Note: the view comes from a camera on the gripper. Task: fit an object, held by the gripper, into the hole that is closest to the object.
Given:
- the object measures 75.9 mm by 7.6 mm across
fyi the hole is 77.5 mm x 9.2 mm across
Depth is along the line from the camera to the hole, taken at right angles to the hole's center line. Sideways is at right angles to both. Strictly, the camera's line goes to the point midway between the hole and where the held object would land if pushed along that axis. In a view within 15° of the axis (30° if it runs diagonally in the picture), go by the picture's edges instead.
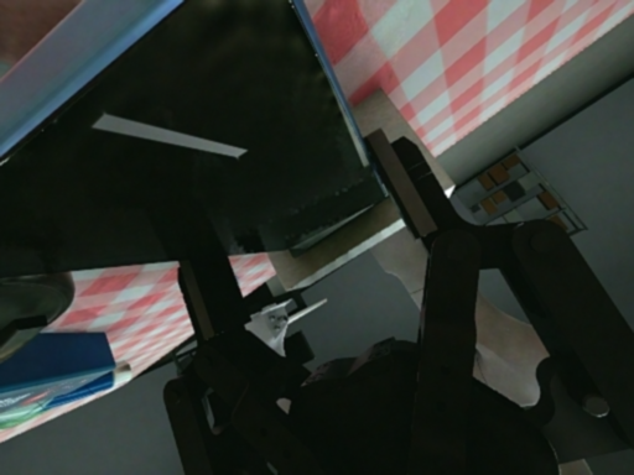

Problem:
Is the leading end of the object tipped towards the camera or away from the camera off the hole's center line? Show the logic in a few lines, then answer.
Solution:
Leading end at (332,220)
50 mm back along its center line: (307,214)
If it were straight, that would be at (303,207)
The difference has a component of 6.2 px towards the camera
At about 1.9 px/mm, that's 6.2 / 1.9 = 3.3 mm
Its back end leans asin(3.3 / 50) = 4° that way, so its leading end points away from the camera
=> away
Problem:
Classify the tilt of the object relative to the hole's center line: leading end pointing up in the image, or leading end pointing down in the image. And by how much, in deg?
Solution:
up, 3°
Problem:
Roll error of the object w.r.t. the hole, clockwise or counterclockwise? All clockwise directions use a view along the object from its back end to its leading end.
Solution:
clockwise
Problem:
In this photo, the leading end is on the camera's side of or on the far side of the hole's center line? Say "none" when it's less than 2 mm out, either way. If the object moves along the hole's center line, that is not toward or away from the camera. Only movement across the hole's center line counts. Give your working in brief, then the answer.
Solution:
Leading end at (332,220), hole at (337,223)
Gap along the axis ≈ 1.1 mm
Pushed straight in, it lands at (332,220)
Its miss has a component of 5.1 px away from the camera
Scale that way ≈ 1.46 px/mm
Offset = 5.1 / 1.46 = 3.5 mm
=> far side
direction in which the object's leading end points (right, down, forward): [0.30, 0.00, 0.96]
